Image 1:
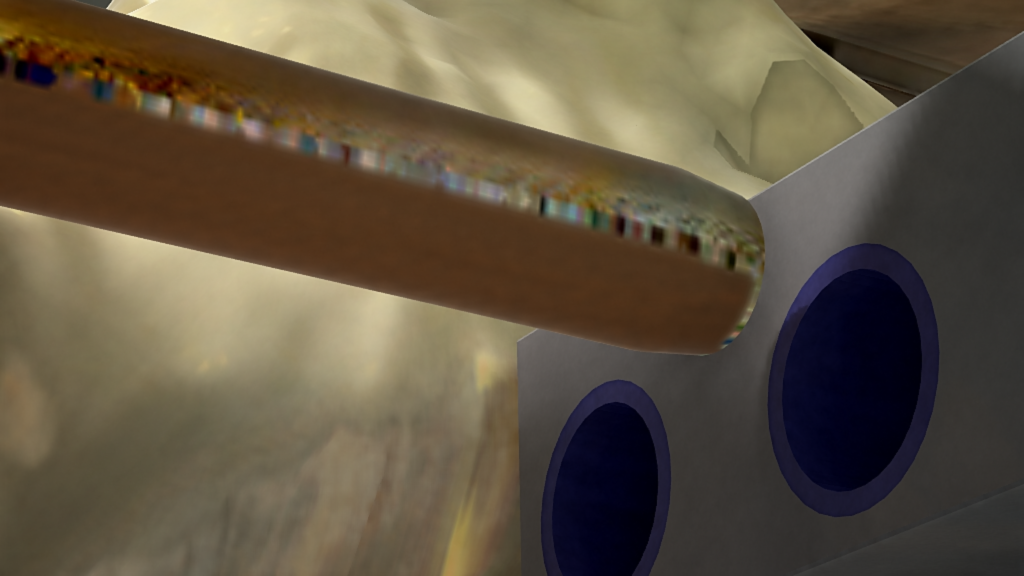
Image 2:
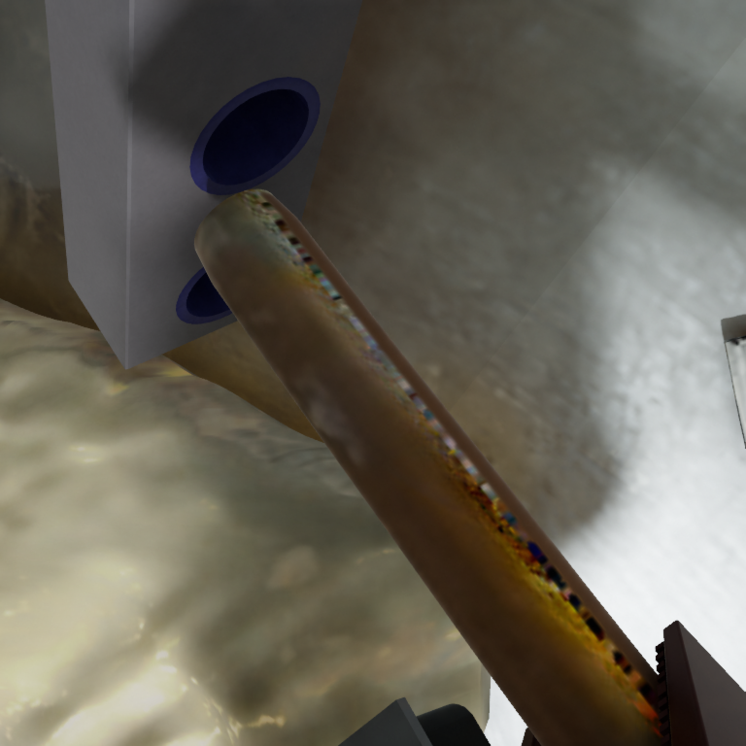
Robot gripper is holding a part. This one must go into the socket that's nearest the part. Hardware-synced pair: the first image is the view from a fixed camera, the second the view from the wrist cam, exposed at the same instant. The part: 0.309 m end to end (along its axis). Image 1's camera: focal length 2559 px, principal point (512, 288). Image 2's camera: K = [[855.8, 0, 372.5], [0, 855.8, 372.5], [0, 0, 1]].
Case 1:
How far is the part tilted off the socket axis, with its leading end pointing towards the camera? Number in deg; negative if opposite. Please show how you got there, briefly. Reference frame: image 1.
Leading end at (722, 277)
50 mm back along its center line: (430, 206)
If it were straight, that would be at (420, 215)
The difference has a component of 7.4 px towards the camera
At about 3.22 px/mm, that's 7.4 / 3.22 = 2.3 mm
Its rear end leans asin(2.3 / 50) = 3° that way, so its leading end points away from the camera
=> -3
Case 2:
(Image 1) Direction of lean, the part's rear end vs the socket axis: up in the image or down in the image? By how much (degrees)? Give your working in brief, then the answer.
Leading end at (722, 277)
50 mm back along its center line: (430, 206)
If it were straight, that would be at (420, 215)
The difference has a component of 10.5 px up in the image
At about 7.33 px/mm, that's 10.5 / 7.33 = 1.4 mm
Its rear end leans asin(1.4 / 50) = 2° that way, so its leading end points down in the image
=> up, 2°
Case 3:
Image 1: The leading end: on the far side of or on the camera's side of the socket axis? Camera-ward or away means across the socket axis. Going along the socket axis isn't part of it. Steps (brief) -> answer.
Image 1: leading end at (722, 277), socket at (849, 381)
Image 2: leading end at (232, 220), socket at (257, 139)
Let g be the gap along the axis, d the offset away from image 1's camera, and s the offset downward in image 1
s ≈ -11.2 mm
In image 1 it looks 20.7 mm out along the axis: 0.81 g + 0.59 d + 0.01 s = 20.7
In image 2 it looks -18.0 mm across the axis (right is positive): -0.85 d + 0.53 s = -18.0
Solving: g = 15.4 mm, d = 14.2 mm
=> far side
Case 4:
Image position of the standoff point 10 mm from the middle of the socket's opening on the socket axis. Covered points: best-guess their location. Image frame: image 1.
(792, 370)
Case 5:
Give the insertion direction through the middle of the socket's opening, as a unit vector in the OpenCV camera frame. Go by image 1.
[0.86, 0.17, 0.47]
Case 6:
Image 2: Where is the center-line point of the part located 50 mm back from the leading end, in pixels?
(341, 362)
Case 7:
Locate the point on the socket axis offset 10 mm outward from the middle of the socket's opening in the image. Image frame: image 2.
(277, 165)
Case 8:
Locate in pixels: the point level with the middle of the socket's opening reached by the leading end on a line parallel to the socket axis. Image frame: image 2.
(201, 178)
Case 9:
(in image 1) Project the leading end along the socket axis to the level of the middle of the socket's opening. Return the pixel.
(808, 295)
